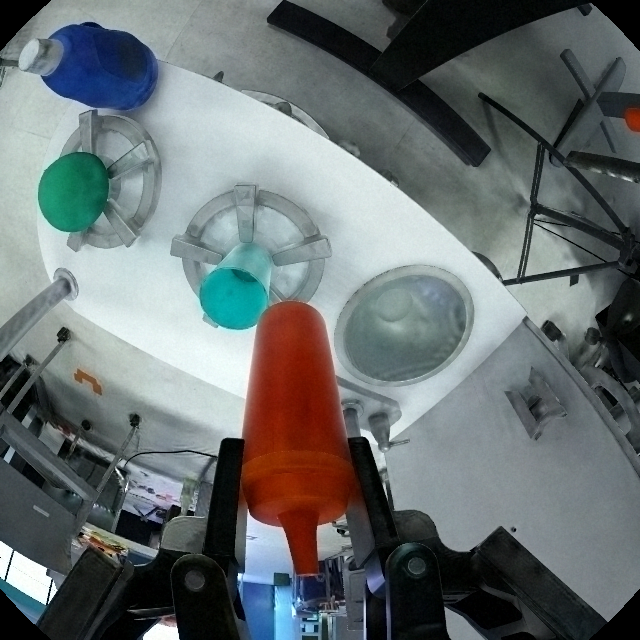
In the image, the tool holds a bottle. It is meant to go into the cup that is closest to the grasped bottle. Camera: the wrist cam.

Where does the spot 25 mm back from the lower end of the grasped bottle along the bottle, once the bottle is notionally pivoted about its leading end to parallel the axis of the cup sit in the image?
(288, 361)
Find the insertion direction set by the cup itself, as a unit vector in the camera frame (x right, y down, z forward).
[-0.04, -0.55, 0.84]
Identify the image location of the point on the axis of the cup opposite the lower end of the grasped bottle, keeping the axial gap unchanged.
(215, 342)
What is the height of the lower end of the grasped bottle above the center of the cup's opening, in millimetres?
45.8
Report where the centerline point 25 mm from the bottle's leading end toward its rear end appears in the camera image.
(290, 363)
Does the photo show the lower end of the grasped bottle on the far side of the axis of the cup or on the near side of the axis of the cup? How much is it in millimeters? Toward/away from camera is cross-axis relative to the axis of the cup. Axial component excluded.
21.8 mm to the near side
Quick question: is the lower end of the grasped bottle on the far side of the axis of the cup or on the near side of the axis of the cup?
near side
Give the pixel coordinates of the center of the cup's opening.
(232, 300)
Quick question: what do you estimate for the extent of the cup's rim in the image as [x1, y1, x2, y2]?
[200, 269, 266, 328]
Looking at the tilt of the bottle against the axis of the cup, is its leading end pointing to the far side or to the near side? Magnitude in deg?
1° to the near side
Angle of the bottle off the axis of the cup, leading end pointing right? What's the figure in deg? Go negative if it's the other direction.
-2
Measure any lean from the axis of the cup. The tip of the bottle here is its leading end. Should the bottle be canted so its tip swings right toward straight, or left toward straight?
Right
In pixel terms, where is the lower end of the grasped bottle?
(291, 328)
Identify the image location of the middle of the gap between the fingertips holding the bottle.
(293, 454)
